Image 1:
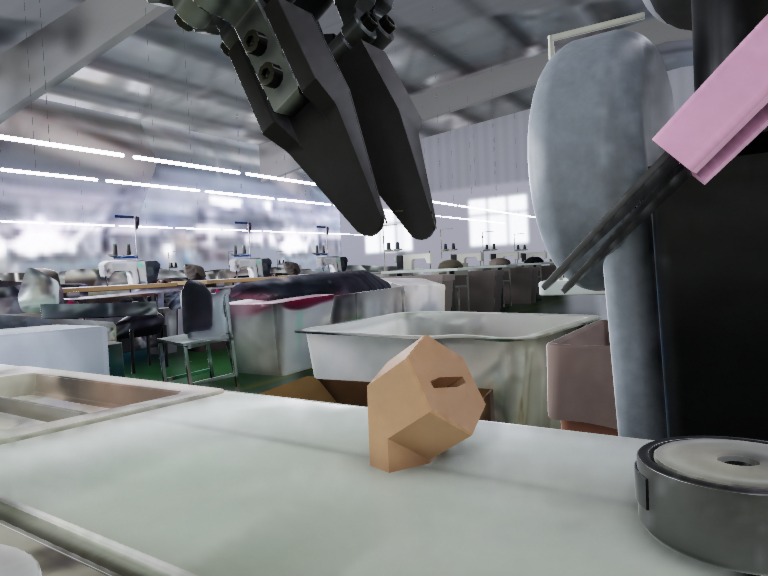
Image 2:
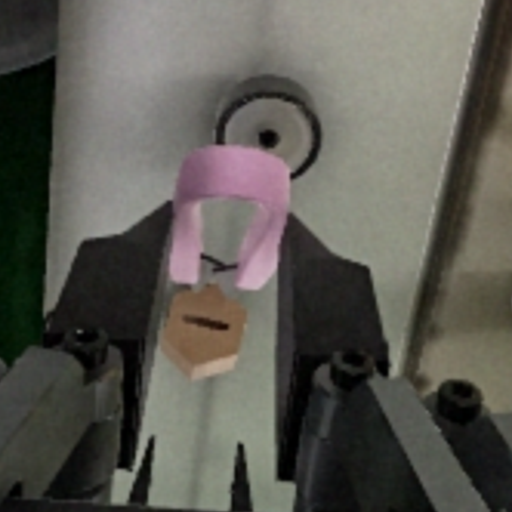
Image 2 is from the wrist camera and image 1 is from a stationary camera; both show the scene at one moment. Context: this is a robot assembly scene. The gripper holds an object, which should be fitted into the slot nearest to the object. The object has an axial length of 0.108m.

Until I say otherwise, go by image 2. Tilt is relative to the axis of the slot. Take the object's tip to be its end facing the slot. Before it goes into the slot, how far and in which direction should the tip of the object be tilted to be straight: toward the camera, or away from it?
11° toward the camera
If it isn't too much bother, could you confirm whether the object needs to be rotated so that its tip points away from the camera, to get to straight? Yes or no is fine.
No
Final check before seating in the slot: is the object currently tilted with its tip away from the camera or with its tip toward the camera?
It is tilted with its tip 11° away from the camera.
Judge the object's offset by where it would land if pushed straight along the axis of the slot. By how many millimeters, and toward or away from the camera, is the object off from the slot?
4.2 mm toward the camera.
